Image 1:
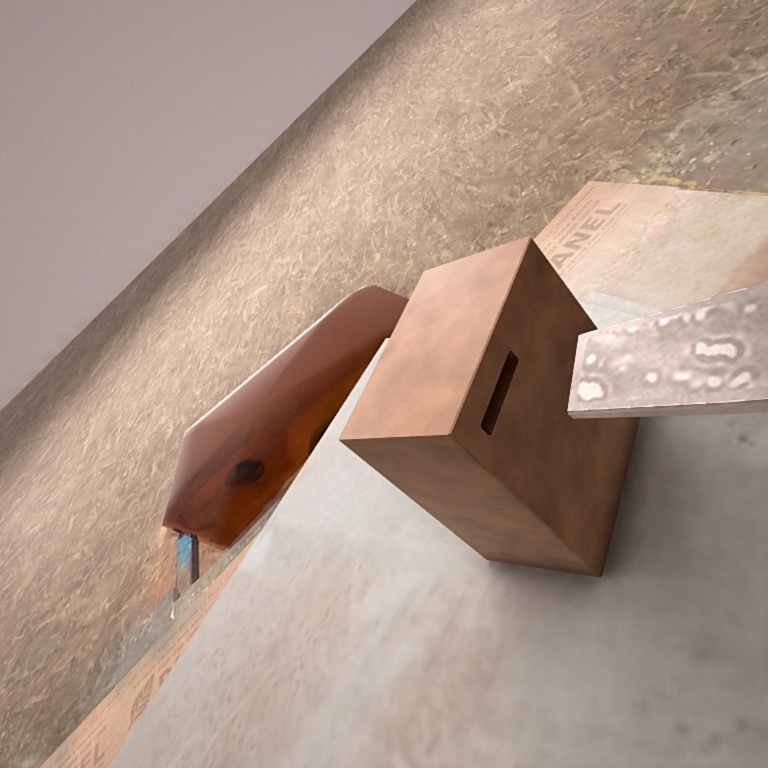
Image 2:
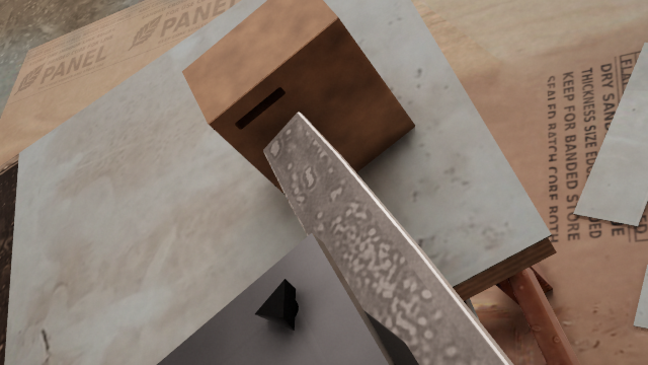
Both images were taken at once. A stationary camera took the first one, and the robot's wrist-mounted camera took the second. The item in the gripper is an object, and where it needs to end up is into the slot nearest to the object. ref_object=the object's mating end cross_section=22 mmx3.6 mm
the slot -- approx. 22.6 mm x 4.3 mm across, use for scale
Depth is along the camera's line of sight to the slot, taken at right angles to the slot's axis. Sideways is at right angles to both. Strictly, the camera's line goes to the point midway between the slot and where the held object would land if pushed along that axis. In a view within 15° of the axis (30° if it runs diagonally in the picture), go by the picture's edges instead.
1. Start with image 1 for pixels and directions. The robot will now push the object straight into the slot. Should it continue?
No. Tilt the object's tail end 2° down in the image, pivoting on its leading end. Roll it 10° clockwise, as seen from its tail end. Move the object 1.7 mm down in the image and 1.7 mm closer to the camera. Then push it straight in.
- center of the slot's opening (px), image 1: (500, 391)
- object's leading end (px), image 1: (576, 375)
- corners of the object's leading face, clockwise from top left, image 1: (578, 332), (585, 339), (574, 420), (566, 414)
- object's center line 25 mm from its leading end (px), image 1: (700, 355)
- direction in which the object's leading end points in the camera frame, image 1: [-0.67, 0.14, 0.73]
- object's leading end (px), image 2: (282, 133)
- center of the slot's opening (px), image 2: (260, 108)
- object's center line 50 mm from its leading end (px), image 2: (342, 217)
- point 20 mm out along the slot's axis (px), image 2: (278, 138)
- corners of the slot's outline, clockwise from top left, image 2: (233, 124), (280, 86), (286, 93), (240, 130)
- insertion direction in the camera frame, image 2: [-0.39, -0.61, 0.70]
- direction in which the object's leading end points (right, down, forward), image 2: [-0.41, -0.57, 0.71]
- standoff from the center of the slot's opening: 19.1 mm
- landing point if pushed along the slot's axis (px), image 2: (265, 104)
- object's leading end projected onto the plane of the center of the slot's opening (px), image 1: (504, 384)
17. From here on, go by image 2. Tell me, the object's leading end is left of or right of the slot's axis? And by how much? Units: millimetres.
right, 2.4 mm
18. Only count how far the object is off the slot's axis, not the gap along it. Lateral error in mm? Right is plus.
2.4 mm
